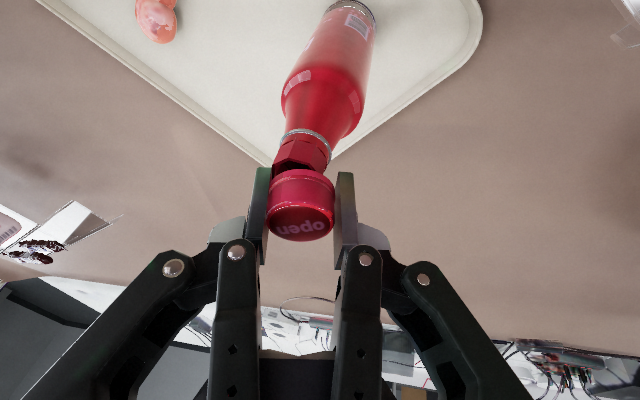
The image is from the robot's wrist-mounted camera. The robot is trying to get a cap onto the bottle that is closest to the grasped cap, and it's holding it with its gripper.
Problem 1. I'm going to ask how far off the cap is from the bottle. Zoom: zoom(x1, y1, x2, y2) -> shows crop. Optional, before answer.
zoom(230, 140, 360, 270)
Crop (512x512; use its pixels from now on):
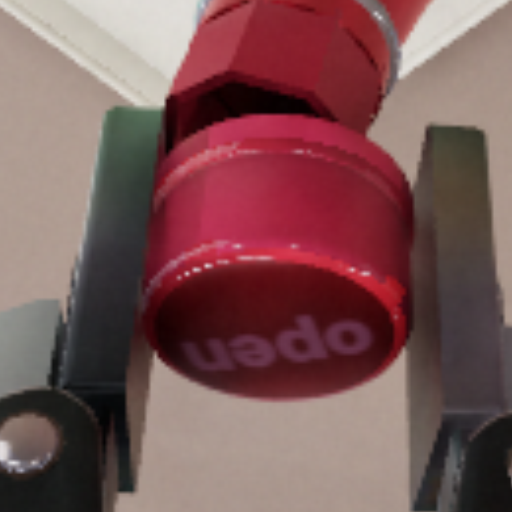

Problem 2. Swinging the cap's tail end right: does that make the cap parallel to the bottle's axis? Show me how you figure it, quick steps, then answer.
Leading end at (283, 208)
10 mm back along its center line: (278, 279)
If it were straight, that would be at (261, 277)
The difference has a component of 17.0 px right
At about 9.47 px/mm, that's 17.0 / 9.47 = 1.8 mm
Its tail end leans asin(1.8 / 10) = 10° that way, so its leading end points left
Final answer: no

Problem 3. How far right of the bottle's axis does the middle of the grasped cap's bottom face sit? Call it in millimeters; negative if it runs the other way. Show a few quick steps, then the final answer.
Leading end at (283, 208), bottle at (260, 152)
Gap along the axis ≈ 5.3 mm
Pushed straight on, it lands at (293, 175)
Its miss has a component of 39.1 px right
Scale that way ≈ 8.83 px/mm
Offset = 39.1 / 8.83 = 4.4 mm
Final answer: 4.4

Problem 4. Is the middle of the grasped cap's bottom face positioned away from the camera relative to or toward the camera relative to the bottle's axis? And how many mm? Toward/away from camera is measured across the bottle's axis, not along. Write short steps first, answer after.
Leading end at (283, 208), bottle at (260, 152)
Gap along the axis ≈ 5.3 mm
Pushed straight on, it lands at (293, 175)
Its miss has a component of 10.4 px away from the camera
Scale that way ≈ 5.95 px/mm
Offset = 10.4 / 5.95 = 1.7 mm
Final answer: 1.7 mm away

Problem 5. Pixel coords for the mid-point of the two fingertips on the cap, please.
(283, 167)

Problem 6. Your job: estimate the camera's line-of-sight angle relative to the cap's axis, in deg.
49

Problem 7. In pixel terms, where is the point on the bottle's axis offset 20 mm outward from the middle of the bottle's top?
(212, 288)

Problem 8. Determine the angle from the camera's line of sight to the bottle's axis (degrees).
47

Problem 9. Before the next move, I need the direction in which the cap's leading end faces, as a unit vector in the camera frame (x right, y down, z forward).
[0.01, -0.76, 0.65]
